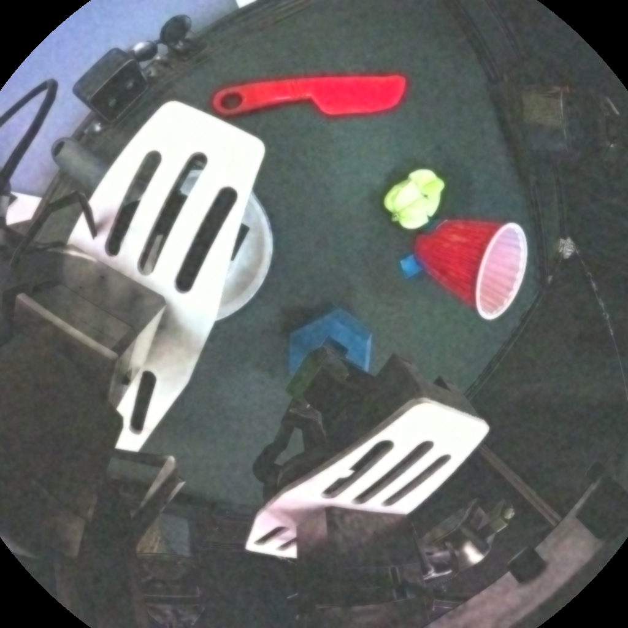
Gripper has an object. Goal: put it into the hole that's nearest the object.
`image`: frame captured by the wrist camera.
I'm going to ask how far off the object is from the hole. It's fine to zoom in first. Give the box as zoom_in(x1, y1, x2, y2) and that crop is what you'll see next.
zoom_in(280, 320, 380, 420)
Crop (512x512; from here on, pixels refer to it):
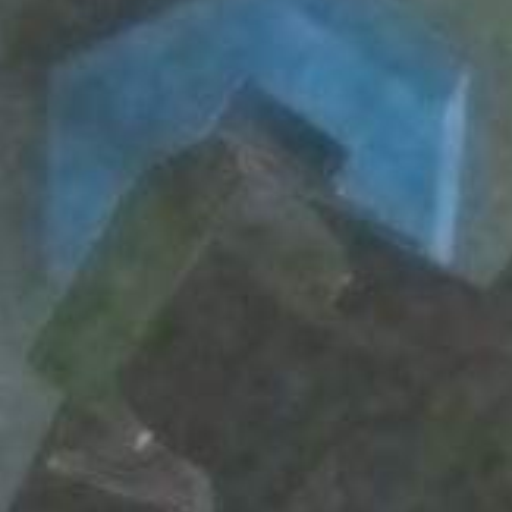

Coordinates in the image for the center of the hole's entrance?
[232, 203]

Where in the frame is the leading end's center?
[234, 241]

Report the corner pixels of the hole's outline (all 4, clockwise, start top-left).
[236, 71], [354, 154], [228, 326], [118, 246]

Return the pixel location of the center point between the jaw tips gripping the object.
[185, 262]

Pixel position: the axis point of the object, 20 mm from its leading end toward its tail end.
[182, 279]

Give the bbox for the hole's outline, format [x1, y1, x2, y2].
[118, 71, 354, 326]

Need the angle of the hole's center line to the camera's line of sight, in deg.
24

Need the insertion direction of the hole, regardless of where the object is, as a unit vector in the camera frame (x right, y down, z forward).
[0.31, -0.14, 0.94]

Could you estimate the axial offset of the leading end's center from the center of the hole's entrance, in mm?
14.8

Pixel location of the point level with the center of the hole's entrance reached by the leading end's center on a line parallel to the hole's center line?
[257, 212]

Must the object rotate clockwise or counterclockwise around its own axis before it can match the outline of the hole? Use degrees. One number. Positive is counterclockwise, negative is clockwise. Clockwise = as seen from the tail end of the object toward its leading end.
-3

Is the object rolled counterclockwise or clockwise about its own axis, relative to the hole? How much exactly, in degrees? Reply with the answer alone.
3 deg counterclockwise

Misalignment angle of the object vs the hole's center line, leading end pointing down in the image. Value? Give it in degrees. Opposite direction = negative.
2

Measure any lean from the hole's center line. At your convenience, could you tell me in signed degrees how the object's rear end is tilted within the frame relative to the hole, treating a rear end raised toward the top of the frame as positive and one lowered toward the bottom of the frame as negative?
+2°

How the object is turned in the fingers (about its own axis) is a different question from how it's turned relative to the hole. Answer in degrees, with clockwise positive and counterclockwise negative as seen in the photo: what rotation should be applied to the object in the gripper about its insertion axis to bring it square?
+2°

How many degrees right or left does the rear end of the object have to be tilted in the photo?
7° right.

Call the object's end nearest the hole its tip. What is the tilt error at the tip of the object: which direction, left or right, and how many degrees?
Right, 7°

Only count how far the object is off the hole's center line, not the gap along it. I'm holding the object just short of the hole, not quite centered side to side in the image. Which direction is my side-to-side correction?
Leftward.

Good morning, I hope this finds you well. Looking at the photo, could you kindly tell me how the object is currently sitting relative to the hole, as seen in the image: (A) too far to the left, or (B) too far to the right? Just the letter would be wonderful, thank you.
B

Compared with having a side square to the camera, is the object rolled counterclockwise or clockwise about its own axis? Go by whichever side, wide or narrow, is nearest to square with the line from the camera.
Counterclockwise

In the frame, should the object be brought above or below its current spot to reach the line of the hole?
Above
